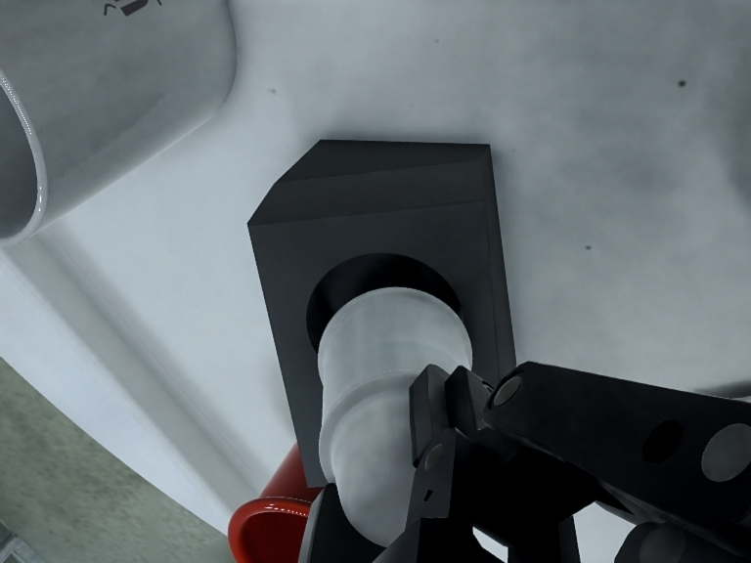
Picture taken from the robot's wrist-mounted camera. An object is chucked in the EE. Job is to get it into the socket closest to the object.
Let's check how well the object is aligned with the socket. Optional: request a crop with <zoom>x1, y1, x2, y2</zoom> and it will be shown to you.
<zoom>160, 113, 610, 563</zoom>
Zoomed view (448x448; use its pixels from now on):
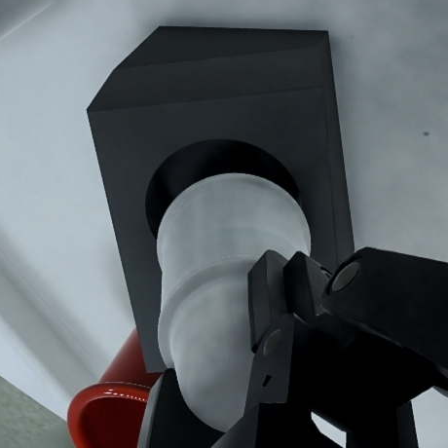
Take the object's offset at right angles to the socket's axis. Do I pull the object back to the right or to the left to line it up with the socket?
left
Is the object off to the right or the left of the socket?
It's off to the right.
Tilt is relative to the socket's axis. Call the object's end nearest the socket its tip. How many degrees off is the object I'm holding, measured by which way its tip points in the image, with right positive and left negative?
-5.0°
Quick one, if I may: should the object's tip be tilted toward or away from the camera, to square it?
Toward
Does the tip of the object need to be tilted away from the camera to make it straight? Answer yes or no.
no
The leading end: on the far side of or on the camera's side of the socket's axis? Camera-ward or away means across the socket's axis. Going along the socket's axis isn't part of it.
far side
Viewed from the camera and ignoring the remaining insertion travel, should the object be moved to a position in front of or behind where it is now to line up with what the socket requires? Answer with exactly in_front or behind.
in_front
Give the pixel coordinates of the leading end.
[233, 244]
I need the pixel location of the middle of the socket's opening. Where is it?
[222, 210]
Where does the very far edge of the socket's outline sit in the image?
[214, 275]
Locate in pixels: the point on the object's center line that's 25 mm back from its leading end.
[237, 284]
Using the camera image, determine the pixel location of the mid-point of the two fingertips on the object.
[242, 336]
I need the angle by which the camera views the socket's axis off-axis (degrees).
29.5
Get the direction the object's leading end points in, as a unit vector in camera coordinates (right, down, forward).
[-0.02, -0.33, 0.94]
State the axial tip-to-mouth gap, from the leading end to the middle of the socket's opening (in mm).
5.7
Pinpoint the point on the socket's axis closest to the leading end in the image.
[221, 220]
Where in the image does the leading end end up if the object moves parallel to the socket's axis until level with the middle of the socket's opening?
[234, 234]
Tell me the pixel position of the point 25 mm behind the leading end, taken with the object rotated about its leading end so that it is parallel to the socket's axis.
[228, 293]
